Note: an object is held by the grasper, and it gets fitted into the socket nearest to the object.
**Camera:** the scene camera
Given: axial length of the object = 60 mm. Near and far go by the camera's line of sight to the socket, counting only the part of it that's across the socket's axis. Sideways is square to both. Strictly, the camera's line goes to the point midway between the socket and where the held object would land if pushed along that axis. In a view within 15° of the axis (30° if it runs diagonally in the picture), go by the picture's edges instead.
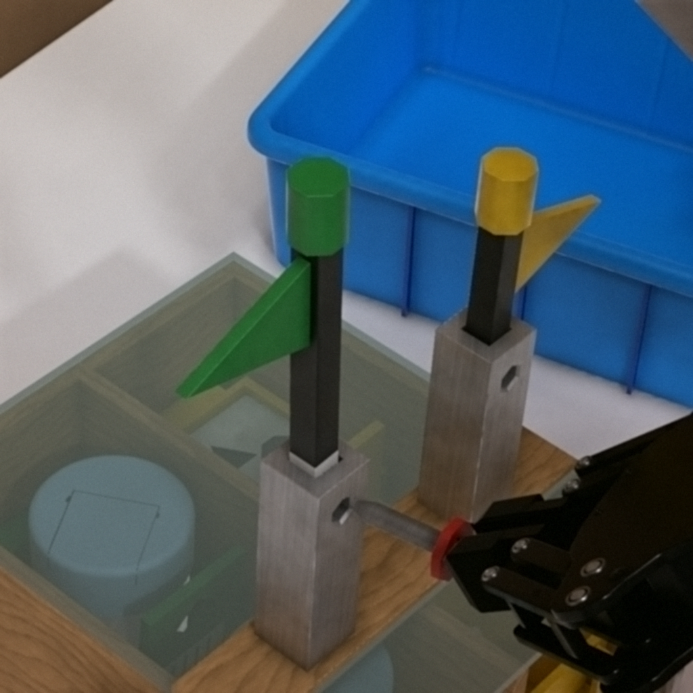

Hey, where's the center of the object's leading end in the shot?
[356, 505]
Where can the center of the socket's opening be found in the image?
[342, 511]
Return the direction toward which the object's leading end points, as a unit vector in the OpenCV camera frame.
[-0.83, -0.35, 0.43]
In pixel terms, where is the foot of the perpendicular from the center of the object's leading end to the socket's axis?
[356, 520]
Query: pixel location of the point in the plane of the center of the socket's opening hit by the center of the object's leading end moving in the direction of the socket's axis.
[342, 496]
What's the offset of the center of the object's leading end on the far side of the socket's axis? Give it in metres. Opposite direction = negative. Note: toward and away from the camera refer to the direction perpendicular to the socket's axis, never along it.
-0.0051
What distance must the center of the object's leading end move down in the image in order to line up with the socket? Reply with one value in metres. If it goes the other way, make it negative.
0.0032
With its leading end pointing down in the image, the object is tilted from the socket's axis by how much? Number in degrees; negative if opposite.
9
